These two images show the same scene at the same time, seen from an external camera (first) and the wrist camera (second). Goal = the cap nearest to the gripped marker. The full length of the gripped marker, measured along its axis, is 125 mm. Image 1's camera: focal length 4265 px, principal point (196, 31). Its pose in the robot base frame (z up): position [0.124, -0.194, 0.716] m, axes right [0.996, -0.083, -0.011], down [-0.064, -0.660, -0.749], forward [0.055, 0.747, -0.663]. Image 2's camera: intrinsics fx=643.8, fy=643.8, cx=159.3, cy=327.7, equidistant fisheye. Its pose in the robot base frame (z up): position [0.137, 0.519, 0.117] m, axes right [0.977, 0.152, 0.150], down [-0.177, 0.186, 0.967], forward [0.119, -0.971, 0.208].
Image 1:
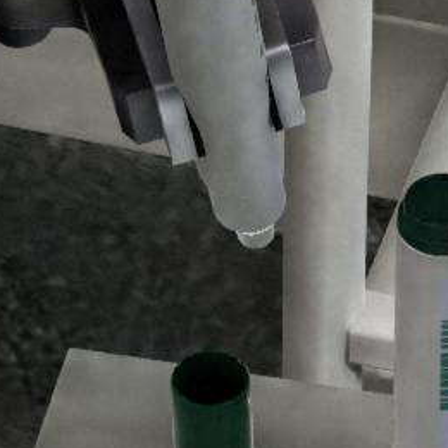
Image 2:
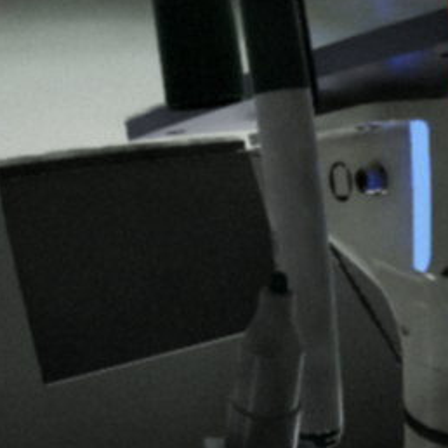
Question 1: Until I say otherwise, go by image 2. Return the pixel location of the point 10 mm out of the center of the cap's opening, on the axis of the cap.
(214, 152)
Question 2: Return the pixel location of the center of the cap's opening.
(206, 103)
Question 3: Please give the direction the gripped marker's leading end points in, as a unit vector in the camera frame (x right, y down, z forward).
[0.02, -0.91, -0.41]
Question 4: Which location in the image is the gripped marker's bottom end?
(279, 272)
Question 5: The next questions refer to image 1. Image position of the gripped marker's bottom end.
(258, 244)
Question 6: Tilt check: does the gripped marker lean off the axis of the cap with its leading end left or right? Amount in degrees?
right, 6°
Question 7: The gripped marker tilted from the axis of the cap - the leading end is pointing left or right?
right
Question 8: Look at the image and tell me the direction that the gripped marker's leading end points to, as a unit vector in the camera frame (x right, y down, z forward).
[0.12, 0.56, 0.82]
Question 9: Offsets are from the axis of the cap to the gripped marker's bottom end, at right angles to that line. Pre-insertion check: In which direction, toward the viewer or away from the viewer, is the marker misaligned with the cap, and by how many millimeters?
Away from the viewer, 1.7 mm
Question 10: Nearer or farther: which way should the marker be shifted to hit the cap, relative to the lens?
Nearer
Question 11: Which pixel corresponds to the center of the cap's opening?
(210, 378)
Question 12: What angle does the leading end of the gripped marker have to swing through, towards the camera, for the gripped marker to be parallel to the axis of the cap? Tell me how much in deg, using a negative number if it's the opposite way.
+14
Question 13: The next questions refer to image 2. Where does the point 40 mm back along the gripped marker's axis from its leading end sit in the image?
(262, 437)
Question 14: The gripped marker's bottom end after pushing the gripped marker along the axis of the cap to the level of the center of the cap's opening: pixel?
(255, 97)
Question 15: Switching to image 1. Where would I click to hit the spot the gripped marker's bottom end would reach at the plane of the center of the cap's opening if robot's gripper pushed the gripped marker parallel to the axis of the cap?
(259, 372)
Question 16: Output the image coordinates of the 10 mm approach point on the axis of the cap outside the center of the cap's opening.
(210, 343)
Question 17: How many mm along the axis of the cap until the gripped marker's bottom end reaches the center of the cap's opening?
35.6 mm
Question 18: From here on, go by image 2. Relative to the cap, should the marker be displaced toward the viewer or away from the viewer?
Toward the viewer
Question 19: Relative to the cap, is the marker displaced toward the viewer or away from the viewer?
Away from the viewer
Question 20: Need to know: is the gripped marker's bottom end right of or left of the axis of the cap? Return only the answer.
right
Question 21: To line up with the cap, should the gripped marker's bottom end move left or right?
left
